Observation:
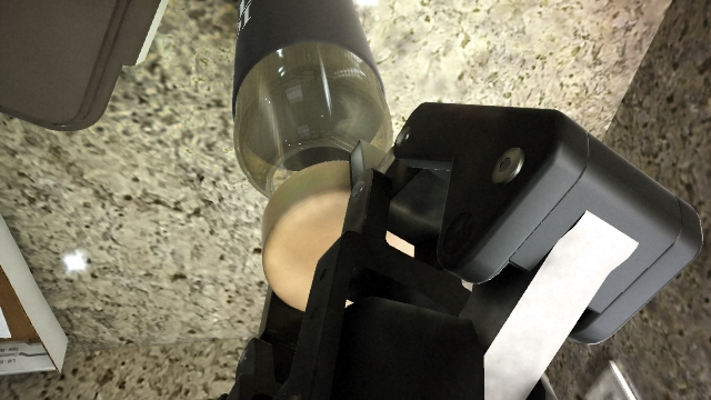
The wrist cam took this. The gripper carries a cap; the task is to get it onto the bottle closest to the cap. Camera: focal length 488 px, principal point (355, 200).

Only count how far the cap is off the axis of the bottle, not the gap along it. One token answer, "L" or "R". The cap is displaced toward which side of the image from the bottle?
R

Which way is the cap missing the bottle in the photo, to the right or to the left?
It's missing it to the right.

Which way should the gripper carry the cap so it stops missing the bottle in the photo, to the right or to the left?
It should carry it to the left.

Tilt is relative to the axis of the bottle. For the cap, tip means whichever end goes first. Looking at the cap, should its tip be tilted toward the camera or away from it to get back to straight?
toward

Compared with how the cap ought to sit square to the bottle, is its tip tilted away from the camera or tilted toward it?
Away from the camera

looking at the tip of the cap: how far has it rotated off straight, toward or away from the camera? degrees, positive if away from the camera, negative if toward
+11.5°

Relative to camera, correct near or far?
Near

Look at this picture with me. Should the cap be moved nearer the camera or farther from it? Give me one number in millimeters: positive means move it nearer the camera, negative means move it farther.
+1.0 mm

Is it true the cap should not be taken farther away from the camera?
Yes

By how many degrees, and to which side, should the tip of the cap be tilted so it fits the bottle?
3.5° to the right

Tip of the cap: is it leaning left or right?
Left.
